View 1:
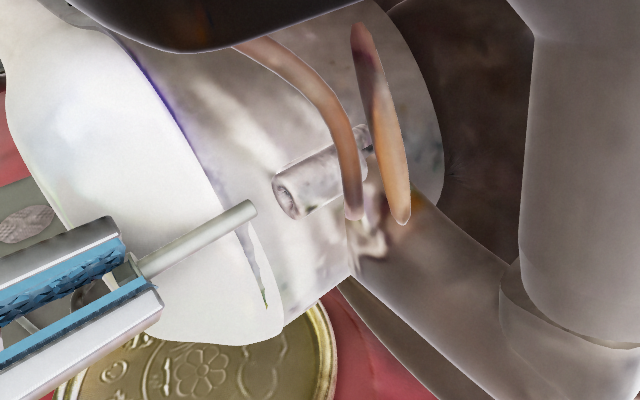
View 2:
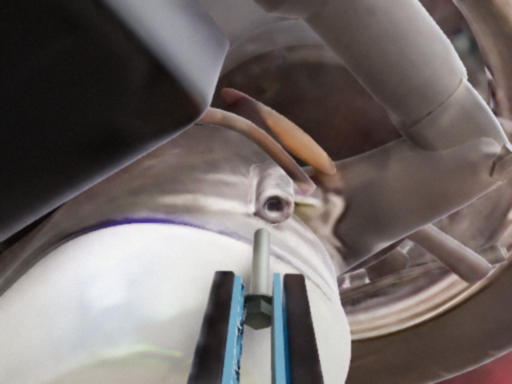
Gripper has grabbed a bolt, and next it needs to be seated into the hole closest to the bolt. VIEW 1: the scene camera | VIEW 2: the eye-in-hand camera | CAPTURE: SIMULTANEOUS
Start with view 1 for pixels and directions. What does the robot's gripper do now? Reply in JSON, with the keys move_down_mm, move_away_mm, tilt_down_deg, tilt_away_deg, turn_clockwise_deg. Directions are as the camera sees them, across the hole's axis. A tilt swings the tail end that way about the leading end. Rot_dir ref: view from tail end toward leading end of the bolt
{"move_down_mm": 2.4, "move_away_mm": -7.5, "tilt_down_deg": -2, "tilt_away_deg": -6, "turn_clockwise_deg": 0}
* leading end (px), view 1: (253, 206)
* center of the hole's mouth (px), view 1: (285, 198)
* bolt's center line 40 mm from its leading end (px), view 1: (120, 283)
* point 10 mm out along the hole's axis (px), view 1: (255, 215)
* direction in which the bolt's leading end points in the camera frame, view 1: [0.80, -0.49, 0.35]
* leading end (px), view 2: (262, 233)
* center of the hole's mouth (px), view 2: (274, 207)
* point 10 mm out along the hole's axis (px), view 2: (273, 222)
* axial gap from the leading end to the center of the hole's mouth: 7.1 mm
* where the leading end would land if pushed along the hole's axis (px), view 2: (263, 222)
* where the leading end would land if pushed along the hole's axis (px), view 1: (273, 196)

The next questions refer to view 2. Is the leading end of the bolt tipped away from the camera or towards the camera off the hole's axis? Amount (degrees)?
towards, 6°

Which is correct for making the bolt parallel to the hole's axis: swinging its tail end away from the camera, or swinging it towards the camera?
towards
